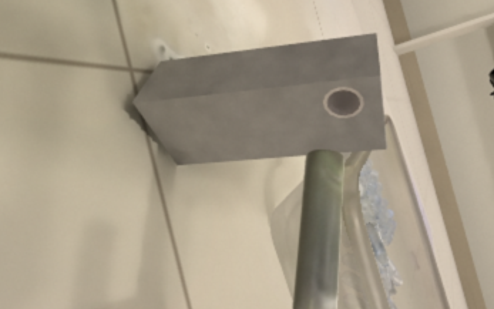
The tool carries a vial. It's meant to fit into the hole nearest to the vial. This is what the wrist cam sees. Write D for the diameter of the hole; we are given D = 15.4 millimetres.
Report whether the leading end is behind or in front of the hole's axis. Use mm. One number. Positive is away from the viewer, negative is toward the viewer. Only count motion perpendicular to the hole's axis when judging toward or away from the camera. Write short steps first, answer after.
Leading end at (325, 154), hole at (343, 103)
Gap along the axis ≈ 35.5 mm
Pushed straight in, it lands at (329, 94)
Its miss has a component of 7.7 px toward the viewer
Scale that way ≈ 1.7 px/mm
Offset = 7.7 / 1.7 = 4.5 mm
So: -4.5
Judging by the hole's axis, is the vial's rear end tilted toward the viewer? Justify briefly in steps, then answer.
If it were straight, the vial would be seen about 49° from end-on
It's seen about 74° from end-on
Its rear end leans 74 - 49 = 25° away from the viewer, so its leading end points toward the viewer
So: no
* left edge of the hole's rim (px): (326, 102)
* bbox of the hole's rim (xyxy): [326, 90, 360, 115]
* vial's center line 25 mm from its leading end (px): (320, 222)
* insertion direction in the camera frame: [0.06, -0.69, 0.72]
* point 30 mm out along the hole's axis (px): (342, 152)
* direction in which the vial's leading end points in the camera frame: [0.07, -0.93, 0.36]
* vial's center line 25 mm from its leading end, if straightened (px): (321, 212)
